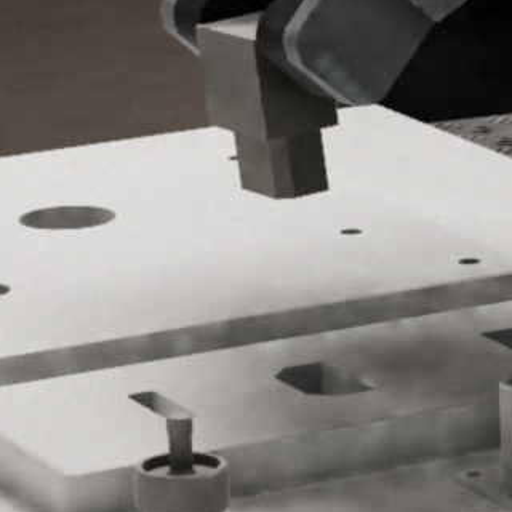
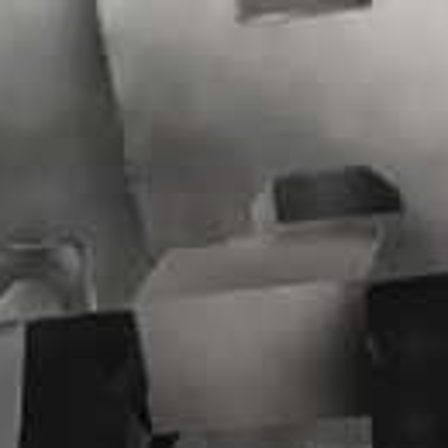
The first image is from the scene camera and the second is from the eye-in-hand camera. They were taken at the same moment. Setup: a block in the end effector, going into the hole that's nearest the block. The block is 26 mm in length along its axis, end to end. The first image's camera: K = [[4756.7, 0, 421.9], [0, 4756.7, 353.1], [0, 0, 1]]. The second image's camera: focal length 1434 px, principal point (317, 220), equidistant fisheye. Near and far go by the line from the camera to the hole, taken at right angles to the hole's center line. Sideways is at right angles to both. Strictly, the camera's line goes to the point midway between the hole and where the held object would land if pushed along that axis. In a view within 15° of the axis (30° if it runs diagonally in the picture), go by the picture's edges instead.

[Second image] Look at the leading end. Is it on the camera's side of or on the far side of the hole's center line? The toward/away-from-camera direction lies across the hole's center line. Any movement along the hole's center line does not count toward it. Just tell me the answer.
Camera's side
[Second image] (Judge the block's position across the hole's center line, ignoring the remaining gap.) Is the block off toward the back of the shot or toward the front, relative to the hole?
Toward the front
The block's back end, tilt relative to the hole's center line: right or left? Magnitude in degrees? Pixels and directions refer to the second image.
Right, 1°
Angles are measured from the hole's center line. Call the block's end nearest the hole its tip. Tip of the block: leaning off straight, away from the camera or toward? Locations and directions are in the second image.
Away
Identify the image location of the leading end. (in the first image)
(282, 188)
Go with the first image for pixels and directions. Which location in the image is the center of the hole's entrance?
(319, 379)
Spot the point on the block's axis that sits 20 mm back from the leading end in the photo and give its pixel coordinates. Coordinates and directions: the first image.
(264, 61)
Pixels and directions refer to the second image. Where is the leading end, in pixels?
(294, 270)
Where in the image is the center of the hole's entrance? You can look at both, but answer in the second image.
(327, 210)
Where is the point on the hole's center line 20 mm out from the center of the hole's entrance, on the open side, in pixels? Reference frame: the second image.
(299, 270)
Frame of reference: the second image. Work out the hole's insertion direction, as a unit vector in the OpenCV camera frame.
[0.16, -0.34, 0.93]
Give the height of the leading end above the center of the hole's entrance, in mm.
30.9 mm
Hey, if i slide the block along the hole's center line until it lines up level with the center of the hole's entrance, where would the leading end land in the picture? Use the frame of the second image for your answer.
(339, 176)
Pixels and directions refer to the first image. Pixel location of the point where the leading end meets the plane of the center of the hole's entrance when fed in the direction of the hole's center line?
(289, 380)
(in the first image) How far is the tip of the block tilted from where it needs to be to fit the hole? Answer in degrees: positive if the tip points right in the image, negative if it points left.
+6°
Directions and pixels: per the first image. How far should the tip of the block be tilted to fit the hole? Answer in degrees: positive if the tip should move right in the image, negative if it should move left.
-6°
